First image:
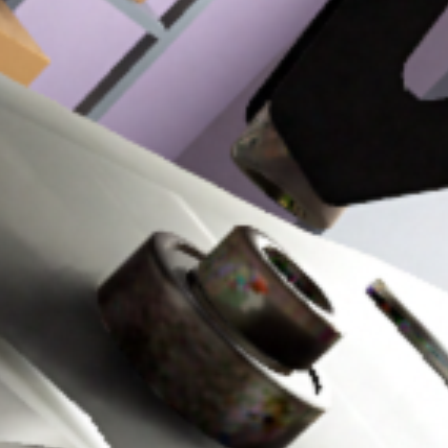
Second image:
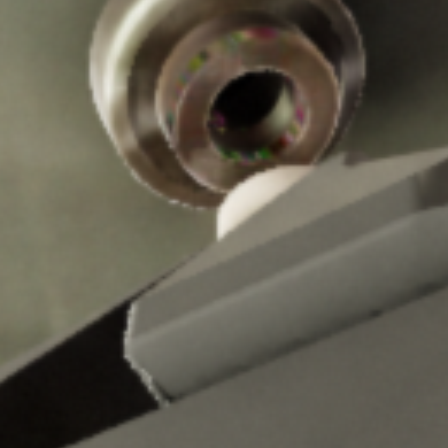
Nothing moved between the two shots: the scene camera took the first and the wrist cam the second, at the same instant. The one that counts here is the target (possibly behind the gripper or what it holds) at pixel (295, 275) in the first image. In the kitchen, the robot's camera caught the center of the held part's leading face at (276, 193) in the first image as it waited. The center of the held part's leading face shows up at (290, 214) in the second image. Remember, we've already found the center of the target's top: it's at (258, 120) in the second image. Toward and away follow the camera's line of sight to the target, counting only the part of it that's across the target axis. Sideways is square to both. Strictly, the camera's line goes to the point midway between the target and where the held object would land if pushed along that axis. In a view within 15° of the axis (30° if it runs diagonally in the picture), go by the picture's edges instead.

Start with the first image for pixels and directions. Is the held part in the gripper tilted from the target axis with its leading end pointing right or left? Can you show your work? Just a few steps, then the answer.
Leading end at (276, 193)
10 mm back along its center line: (326, 131)
If it were straight, that would be at (334, 135)
The difference has a component of 8.9 px left
At about 8.16 px/mm, that's 8.9 / 8.16 = 1.1 mm
Its back end leans asin(1.1 / 10) = 6° that way, so its leading end points right
Final answer: right
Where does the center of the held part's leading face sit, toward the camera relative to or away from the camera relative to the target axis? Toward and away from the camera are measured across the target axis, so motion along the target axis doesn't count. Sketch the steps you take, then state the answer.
The first image: leading end at (276, 193), target at (295, 275)
The second image: leading end at (290, 214), target at (258, 120)
Let g be the gap along the axis, d the offset away from the first image's camera, and s the offset to the right in the first image
s ≈ -8.8 mm
In the first image it looks 5.6 mm out along the axis: 0.98 g + 0.18 d + 0.01 s = 5.6
In the second image it looks -3.0 mm across the axis (right is positive): -1.0 d = -3.0
Solving: g = 5.3 mm, d = 3.0 mm
Final answer: away
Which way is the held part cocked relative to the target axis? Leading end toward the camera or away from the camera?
toward
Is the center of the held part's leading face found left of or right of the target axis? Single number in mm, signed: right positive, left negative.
-8.8
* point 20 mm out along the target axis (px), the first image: (412, 160)
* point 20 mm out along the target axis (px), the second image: (324, 213)
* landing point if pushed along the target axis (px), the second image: (275, 190)
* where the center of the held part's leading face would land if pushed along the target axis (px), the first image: (247, 222)
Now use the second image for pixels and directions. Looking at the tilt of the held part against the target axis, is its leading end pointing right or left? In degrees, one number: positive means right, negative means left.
16
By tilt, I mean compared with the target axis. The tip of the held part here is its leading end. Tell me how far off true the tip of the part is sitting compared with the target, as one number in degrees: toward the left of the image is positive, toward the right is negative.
-16°
